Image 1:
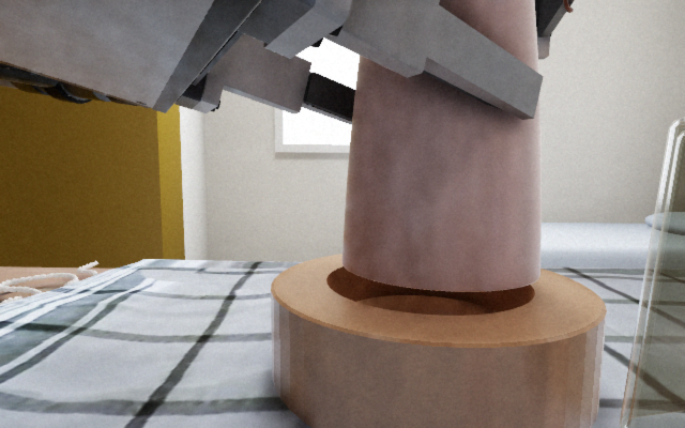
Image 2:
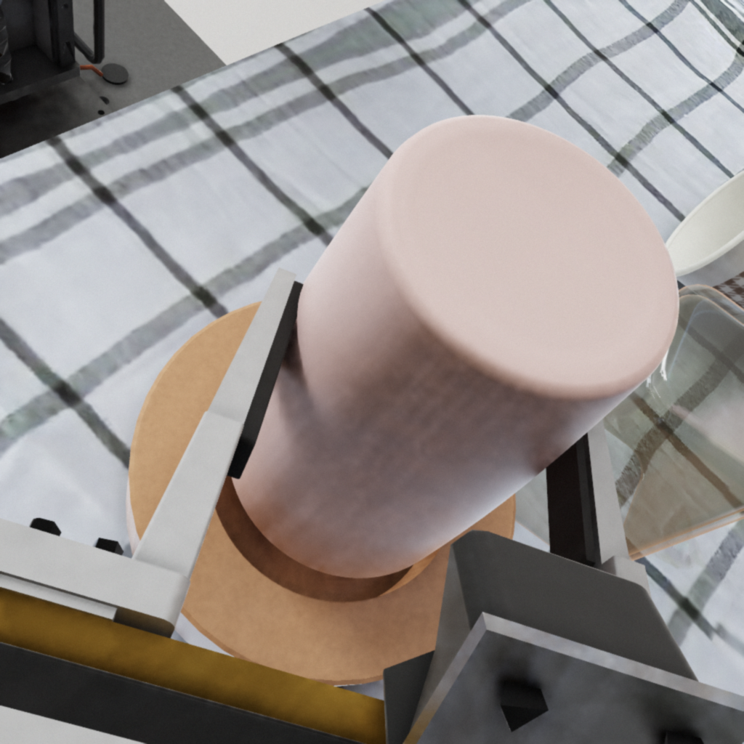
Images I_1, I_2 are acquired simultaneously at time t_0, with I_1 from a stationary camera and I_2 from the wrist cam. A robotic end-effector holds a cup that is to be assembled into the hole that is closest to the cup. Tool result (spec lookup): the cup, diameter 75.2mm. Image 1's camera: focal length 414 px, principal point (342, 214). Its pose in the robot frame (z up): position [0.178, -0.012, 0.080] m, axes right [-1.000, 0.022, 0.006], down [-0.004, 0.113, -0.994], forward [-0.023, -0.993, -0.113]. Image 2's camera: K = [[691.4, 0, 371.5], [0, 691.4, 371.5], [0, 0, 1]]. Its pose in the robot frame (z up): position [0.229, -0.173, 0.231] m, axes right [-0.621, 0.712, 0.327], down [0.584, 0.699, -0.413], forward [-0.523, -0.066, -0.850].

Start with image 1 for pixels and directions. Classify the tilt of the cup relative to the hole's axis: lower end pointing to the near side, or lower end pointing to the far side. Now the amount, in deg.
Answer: near side, 1°
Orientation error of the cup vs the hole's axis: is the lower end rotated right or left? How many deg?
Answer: 0°
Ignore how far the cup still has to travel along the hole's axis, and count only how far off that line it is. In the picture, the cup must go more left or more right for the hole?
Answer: More left
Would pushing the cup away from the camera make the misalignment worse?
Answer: Yes
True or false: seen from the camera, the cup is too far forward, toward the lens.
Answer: False
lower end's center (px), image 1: (436, 265)
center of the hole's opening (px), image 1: (425, 280)
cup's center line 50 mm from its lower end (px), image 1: (441, 139)
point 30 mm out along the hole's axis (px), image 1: (428, 205)
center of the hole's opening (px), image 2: (339, 466)
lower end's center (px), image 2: (352, 451)
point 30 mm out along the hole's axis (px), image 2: (371, 433)
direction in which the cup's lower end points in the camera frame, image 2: [-0.32, 0.43, 0.84]
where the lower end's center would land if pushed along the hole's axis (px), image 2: (347, 456)
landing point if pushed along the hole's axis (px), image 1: (435, 279)
